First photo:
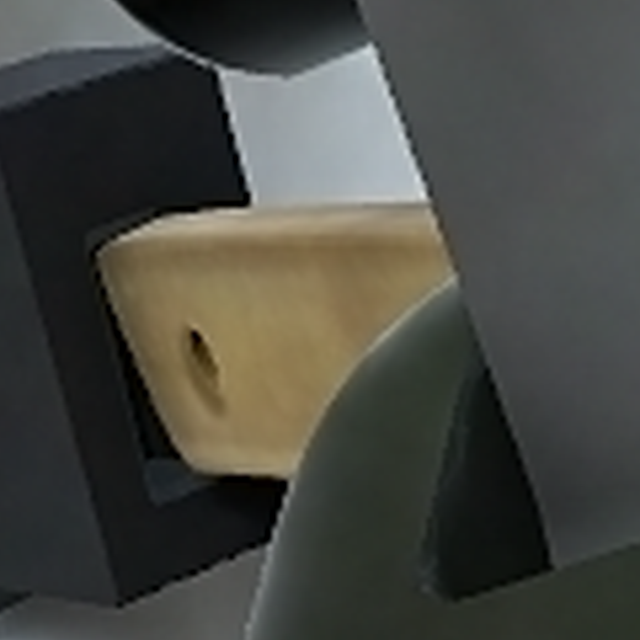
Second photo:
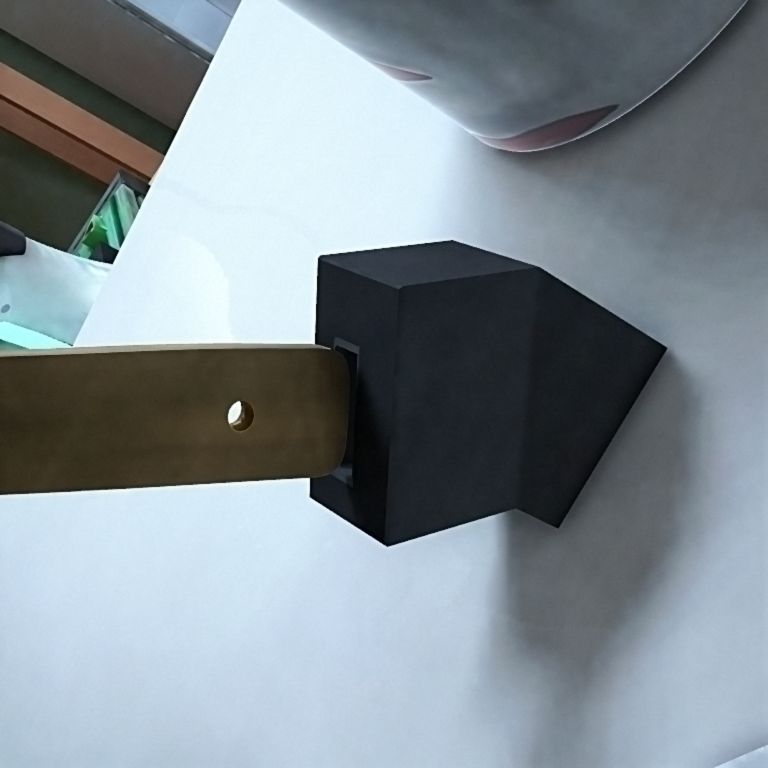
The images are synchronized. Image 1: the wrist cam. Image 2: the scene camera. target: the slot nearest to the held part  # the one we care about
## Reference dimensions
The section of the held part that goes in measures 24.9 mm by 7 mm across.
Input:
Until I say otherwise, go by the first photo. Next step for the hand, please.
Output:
Swing the held part's back end 11° further from the camera, pivoting on its leading end. Twist it 7° clockwise, as seen from its back end. Shift the held part 0.11 cm toward the bottom of the picture. Then push it straight in.
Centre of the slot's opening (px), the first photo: (153, 357)
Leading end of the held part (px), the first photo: (161, 347)
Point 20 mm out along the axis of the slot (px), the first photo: (255, 364)
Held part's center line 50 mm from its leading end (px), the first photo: (338, 348)
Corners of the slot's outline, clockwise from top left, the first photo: (86, 247), (153, 224), (218, 464), (152, 491)
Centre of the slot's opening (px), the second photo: (342, 411)
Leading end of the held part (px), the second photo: (340, 409)
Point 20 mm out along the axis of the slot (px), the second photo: (254, 430)
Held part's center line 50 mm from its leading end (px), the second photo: (82, 418)
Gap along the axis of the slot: 0.10 cm
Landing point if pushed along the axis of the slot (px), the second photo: (345, 408)
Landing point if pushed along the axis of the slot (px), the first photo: (156, 346)
